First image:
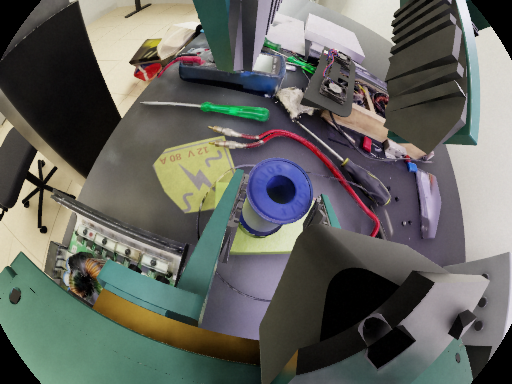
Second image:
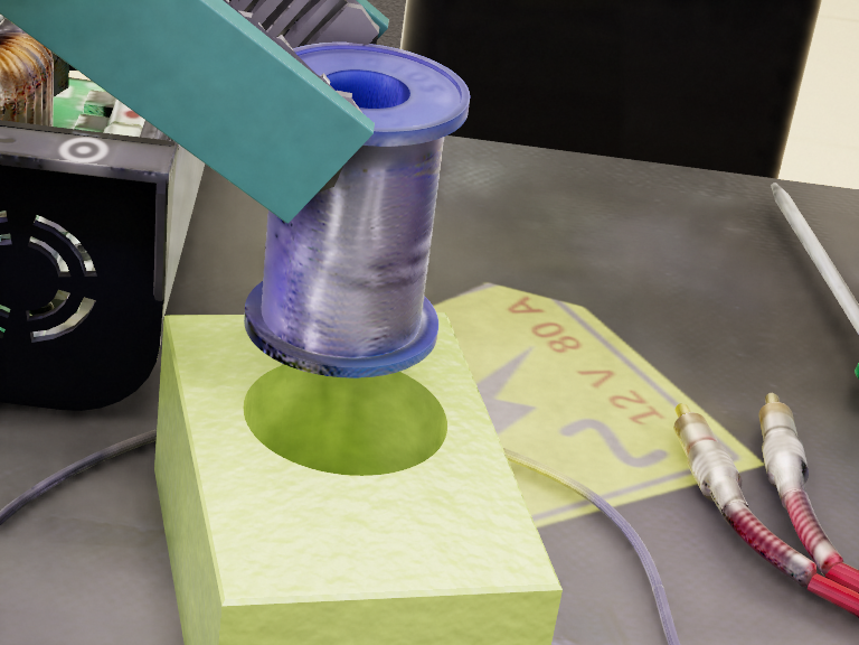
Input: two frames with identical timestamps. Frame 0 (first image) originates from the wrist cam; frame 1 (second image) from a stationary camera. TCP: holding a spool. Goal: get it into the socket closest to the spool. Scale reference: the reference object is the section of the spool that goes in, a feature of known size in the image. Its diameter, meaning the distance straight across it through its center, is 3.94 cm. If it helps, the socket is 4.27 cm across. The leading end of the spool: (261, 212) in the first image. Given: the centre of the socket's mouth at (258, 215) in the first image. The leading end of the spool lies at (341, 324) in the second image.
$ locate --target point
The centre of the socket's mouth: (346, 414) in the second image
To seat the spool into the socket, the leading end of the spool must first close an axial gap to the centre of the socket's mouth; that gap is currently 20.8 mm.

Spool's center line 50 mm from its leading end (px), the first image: (280, 191)
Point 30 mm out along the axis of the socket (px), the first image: (266, 205)
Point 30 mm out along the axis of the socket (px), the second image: (361, 290)
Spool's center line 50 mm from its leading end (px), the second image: (361, 99)
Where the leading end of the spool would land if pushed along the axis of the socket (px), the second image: (331, 409)
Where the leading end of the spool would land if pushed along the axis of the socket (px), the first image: (256, 218)
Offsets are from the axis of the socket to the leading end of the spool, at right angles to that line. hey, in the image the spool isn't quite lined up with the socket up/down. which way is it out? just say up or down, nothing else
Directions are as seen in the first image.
down
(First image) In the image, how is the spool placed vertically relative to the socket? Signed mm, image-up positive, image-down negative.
-2.9 mm
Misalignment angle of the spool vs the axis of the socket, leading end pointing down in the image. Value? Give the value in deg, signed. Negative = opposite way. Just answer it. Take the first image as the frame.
-2
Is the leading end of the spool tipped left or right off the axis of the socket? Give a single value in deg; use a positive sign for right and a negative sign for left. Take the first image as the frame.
1
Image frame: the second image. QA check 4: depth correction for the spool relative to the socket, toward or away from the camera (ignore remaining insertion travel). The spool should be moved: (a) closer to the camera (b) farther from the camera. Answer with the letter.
a
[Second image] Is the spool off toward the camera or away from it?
away
